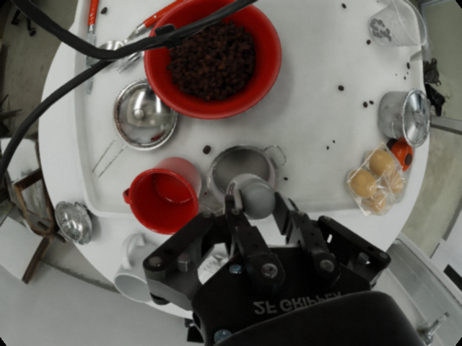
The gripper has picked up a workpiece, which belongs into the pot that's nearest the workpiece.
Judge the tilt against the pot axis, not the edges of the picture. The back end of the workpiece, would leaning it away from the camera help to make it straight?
Yes
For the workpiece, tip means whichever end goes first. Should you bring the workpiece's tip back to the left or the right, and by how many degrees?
The right, 7°
